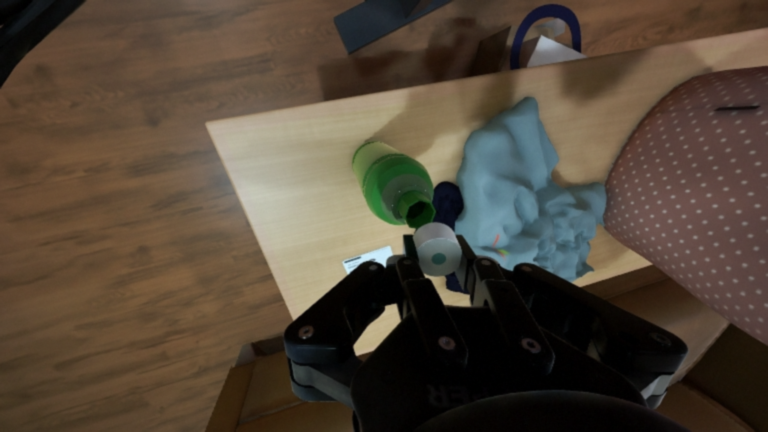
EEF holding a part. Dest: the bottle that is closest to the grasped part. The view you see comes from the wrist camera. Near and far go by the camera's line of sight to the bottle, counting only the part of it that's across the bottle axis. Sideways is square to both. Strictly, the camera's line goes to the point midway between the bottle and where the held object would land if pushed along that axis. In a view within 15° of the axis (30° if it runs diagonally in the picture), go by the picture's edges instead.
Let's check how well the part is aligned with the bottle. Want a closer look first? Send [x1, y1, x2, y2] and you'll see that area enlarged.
[370, 180, 470, 280]
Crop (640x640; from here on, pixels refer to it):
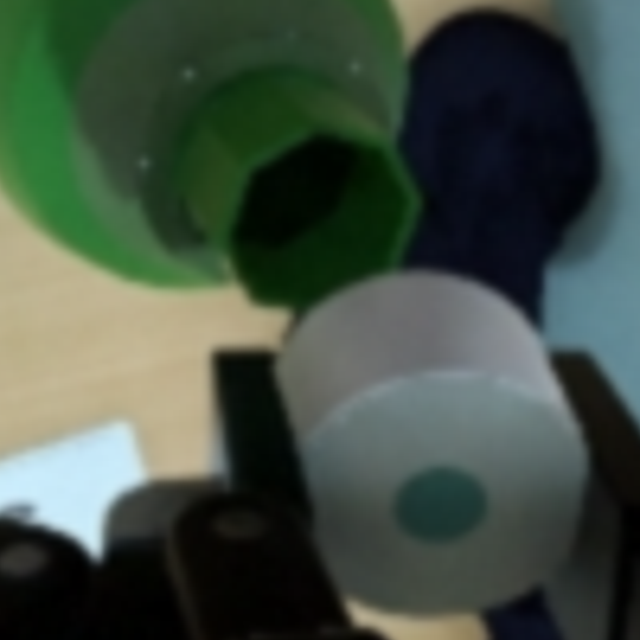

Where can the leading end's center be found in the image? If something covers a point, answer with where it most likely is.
(405, 388)

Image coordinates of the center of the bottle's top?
(320, 221)

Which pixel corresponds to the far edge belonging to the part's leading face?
(479, 476)

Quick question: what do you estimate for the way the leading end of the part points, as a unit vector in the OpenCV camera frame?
[0.02, -0.46, 0.89]

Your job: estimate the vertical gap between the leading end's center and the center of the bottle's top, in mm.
15.8 mm

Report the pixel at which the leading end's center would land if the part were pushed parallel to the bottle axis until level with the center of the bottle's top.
(353, 324)

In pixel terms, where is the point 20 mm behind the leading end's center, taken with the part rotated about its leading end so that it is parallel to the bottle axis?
(487, 486)

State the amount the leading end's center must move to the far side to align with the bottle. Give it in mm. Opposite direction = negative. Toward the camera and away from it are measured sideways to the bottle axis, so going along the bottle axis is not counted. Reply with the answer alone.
-13.7

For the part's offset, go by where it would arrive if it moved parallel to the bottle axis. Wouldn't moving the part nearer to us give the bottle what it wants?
Yes

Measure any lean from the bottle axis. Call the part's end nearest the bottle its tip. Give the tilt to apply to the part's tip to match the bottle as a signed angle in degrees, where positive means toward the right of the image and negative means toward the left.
-13°

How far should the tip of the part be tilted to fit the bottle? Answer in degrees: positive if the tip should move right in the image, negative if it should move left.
-13°
